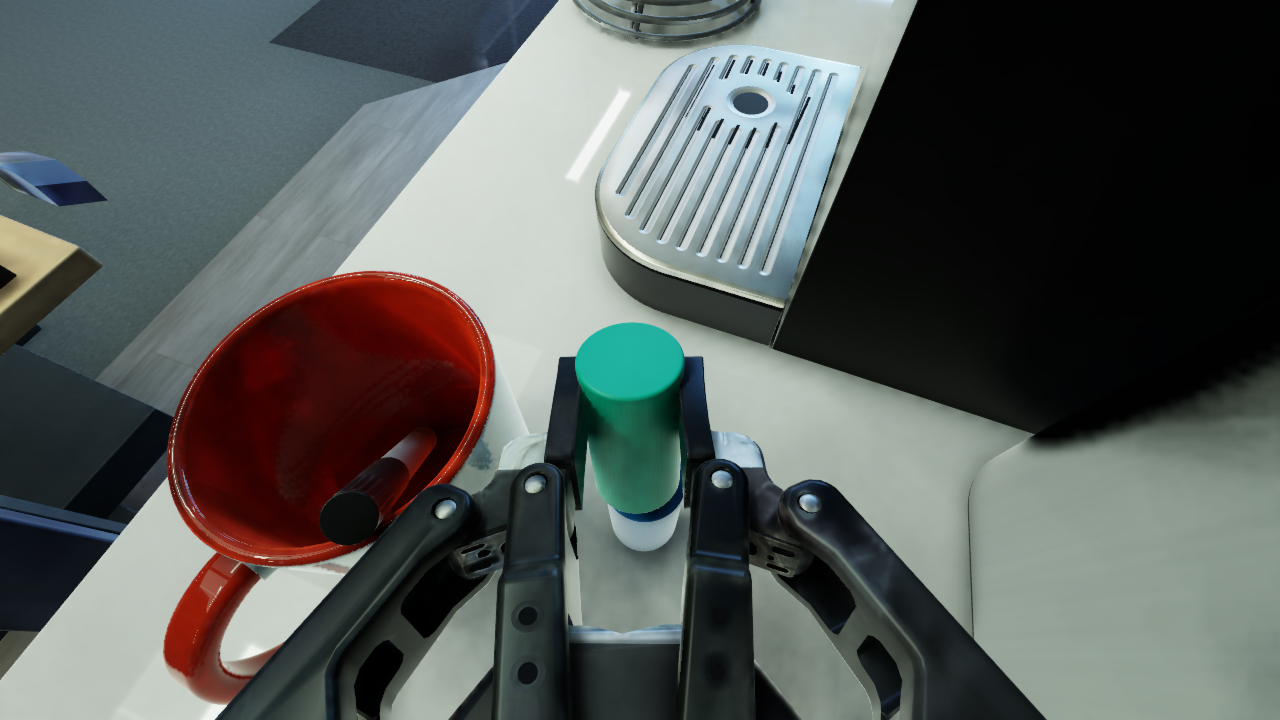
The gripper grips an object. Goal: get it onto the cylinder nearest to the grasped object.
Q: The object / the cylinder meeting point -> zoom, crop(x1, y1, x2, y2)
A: crop(510, 320, 760, 570)
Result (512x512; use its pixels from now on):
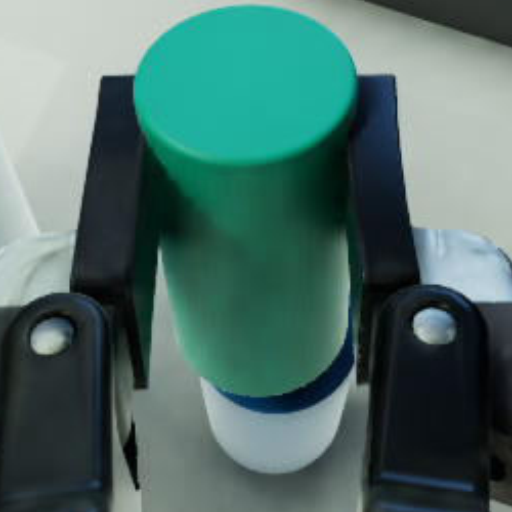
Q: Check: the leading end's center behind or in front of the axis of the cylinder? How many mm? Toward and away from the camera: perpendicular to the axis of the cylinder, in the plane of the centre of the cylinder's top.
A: 0.0 mm
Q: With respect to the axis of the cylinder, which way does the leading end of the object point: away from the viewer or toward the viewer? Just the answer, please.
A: Toward
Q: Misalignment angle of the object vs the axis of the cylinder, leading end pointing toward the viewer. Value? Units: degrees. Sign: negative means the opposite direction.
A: 15
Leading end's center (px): (260, 319)
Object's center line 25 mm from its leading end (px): (255, 231)
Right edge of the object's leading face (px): (347, 316)
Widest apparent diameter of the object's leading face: 173 px
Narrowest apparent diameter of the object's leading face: 150 px
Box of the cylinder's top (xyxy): [191, 245, 360, 413]
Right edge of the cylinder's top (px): (361, 324)
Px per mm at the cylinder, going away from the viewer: 5.7
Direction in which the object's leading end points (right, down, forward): [0.03, 0.69, 0.72]
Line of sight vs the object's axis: 32°
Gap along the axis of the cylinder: 4.2 mm
